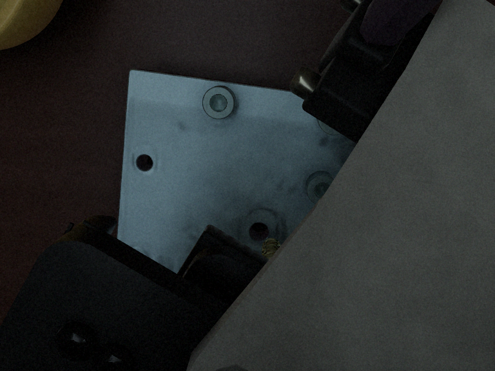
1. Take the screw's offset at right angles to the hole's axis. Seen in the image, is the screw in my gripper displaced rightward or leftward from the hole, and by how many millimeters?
Rightward, 6 mm
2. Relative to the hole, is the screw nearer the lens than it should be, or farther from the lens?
Farther
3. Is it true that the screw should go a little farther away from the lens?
No
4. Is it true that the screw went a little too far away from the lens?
Yes
